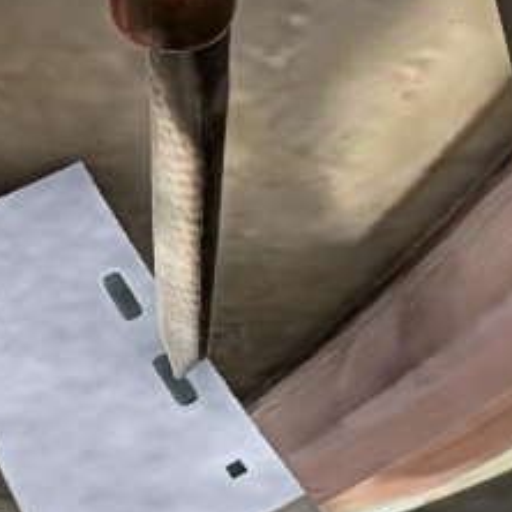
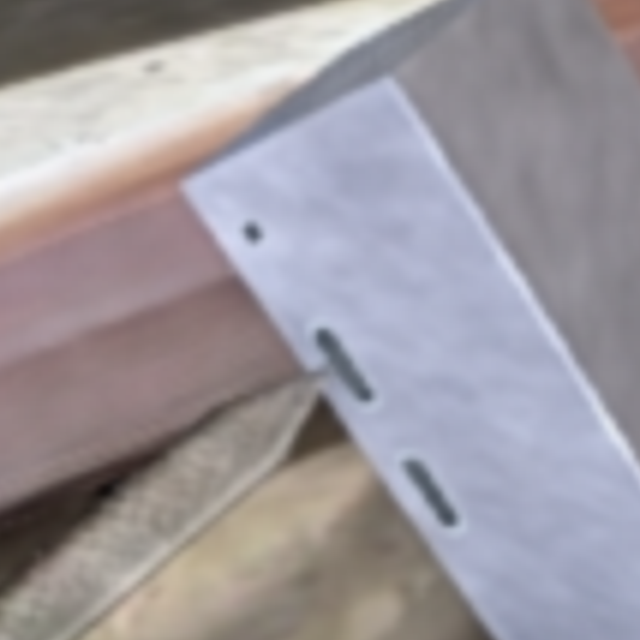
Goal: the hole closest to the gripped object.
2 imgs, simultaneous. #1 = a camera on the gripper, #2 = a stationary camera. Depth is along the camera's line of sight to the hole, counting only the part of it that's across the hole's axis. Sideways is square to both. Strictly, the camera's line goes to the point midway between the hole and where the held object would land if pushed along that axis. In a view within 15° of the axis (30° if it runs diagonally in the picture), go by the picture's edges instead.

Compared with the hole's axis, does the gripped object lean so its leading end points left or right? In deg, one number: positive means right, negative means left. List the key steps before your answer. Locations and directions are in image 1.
Leading end at x=181, y=375
50 mm back along its center line: x=187, y=209
If it were straight, that would be at x=94, y=242
The difference has a component of 97.2 px right
At about 7.32 px/mm, that's 97.2 / 7.32 = 13.3 mm
Its rear end leans asin(13.3 / 50) = 15° that way, so its leading end points left
Final answer: -15
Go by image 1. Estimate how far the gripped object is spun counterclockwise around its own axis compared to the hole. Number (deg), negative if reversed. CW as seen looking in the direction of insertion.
12
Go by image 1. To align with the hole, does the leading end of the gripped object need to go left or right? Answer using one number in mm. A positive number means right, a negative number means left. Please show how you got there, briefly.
Leading end at x=181, y=375, hole at x=174, y=379
Gap along the axis ≈ 1.7 mm
Pushed straight in, it lands at x=184, y=378
Its miss has a component of 8.0 px right
Scale that way ≈ 5.82 px/mm
Offset = 8.0 / 5.82 = 1.4 mm
Final answer: -1.4
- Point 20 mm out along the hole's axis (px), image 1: x=144, y=335
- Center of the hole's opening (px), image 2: x=344, y=366
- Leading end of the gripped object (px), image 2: x=327, y=371
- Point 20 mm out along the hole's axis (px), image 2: x=254, y=459
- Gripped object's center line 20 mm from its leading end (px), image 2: x=213, y=466
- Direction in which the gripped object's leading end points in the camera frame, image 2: [0.68, -0.61, 0.42]
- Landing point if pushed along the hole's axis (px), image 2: x=334, y=364
